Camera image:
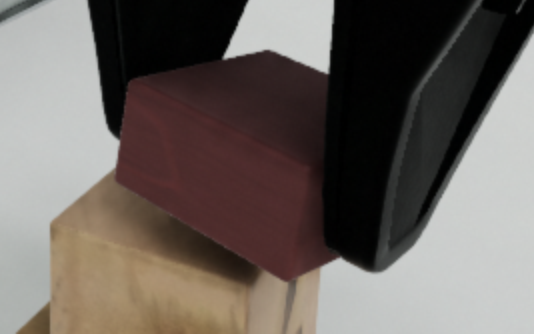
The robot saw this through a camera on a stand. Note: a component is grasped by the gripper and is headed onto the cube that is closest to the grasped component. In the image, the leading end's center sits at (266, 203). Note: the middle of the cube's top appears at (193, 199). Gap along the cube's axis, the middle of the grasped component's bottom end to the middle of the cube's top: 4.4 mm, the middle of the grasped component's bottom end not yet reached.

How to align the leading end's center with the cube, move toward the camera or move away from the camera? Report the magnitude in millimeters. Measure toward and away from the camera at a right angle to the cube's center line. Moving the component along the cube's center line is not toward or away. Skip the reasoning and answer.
Away, 7 mm
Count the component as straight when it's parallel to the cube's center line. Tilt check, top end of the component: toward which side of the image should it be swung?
Left
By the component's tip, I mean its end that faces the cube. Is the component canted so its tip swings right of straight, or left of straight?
Left
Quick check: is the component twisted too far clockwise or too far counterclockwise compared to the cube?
clockwise
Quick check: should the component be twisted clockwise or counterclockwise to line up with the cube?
counterclockwise
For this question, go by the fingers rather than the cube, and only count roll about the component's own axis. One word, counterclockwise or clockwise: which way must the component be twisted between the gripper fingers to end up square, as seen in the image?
counterclockwise
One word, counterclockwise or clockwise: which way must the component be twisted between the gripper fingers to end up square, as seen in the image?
counterclockwise
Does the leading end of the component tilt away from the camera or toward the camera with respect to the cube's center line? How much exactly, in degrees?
Toward, 5 deg
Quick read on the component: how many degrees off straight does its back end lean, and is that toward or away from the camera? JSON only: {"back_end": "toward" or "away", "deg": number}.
{"back_end": "away", "deg": 5}
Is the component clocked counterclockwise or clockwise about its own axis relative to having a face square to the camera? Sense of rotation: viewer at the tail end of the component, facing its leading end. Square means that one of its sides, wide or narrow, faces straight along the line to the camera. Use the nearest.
Clockwise
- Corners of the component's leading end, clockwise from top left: (110, 182), (251, 139), (421, 223), (286, 286)
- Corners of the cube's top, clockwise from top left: (45, 220), (151, 132), (330, 179), (247, 284)
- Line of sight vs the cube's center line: 60 deg
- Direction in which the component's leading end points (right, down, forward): [-0.15, 0.96, 0.22]
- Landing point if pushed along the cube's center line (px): (265, 232)
